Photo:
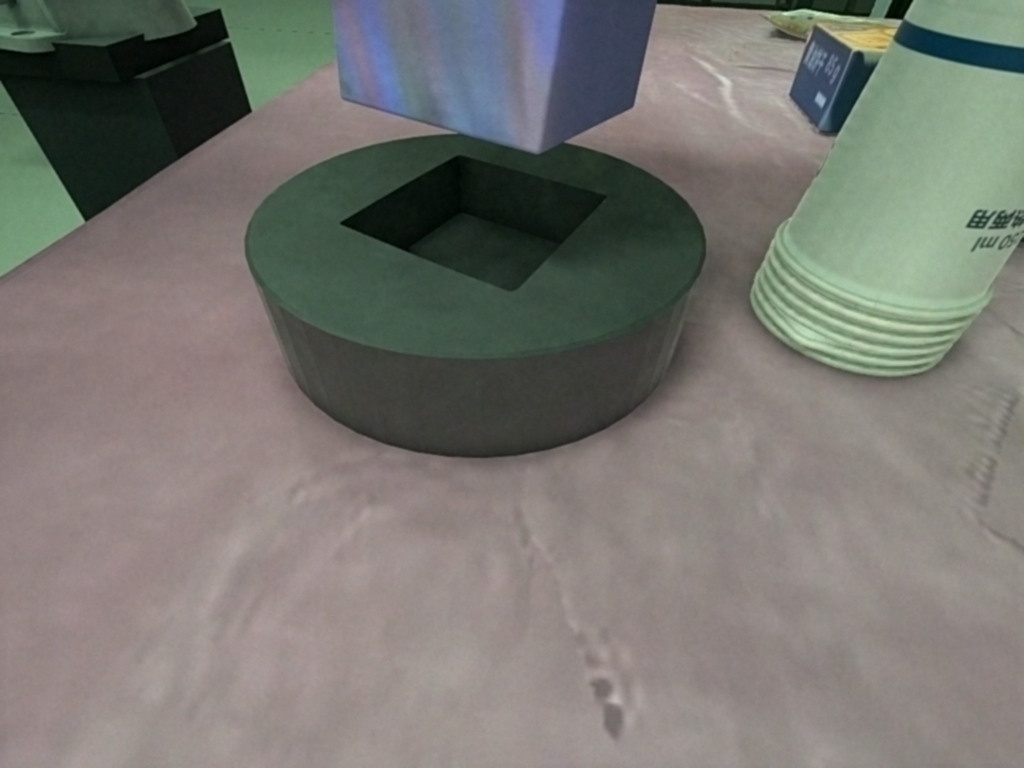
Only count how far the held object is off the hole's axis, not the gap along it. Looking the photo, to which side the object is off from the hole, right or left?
Right

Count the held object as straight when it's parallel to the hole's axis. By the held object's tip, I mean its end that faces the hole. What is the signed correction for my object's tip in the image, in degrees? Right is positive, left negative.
3°

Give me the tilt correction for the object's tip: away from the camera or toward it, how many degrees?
Away from the camera, 4°
